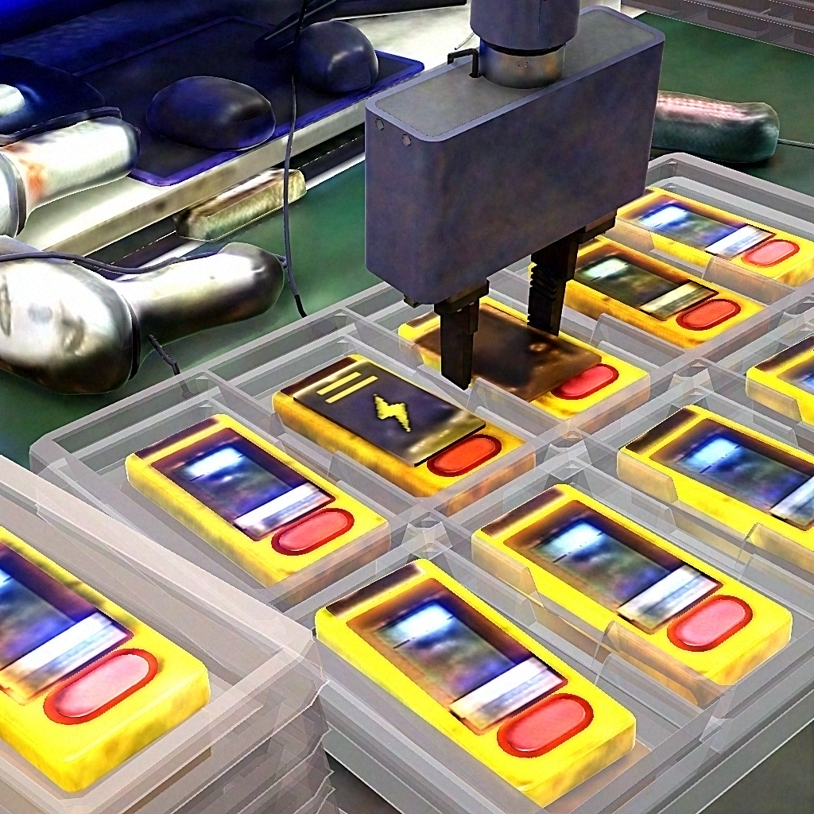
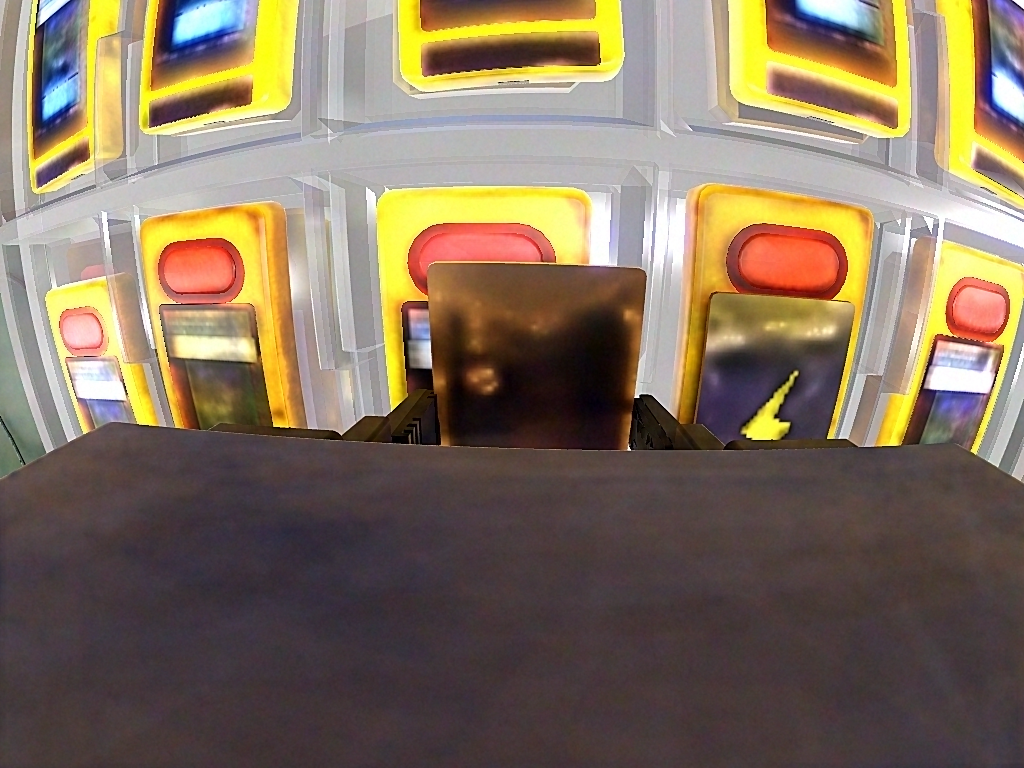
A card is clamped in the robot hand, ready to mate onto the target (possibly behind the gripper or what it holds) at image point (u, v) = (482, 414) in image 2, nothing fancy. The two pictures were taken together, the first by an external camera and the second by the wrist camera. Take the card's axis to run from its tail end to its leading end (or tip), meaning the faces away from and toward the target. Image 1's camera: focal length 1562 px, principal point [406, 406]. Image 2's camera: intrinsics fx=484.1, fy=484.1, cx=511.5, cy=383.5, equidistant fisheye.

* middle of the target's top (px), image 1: [520, 349]
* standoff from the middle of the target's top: 5.3 mm
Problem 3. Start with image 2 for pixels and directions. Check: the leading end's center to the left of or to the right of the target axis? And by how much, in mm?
right, 14.4 mm
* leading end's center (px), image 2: [533, 417]
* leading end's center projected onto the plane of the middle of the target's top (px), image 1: [502, 361]
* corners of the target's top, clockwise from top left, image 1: [394, 326], [473, 288], [654, 373], [573, 418]
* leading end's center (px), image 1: [502, 352]
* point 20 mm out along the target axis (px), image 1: [519, 314]
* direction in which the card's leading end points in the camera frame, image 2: [0.07, -0.42, 0.91]
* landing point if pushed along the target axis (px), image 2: [534, 409]
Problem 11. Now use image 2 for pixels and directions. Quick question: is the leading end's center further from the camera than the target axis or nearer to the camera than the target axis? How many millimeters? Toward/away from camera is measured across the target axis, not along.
nearer, 5.3 mm
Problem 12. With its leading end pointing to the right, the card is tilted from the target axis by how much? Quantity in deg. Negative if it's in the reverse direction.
-1
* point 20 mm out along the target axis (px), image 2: [471, 449]
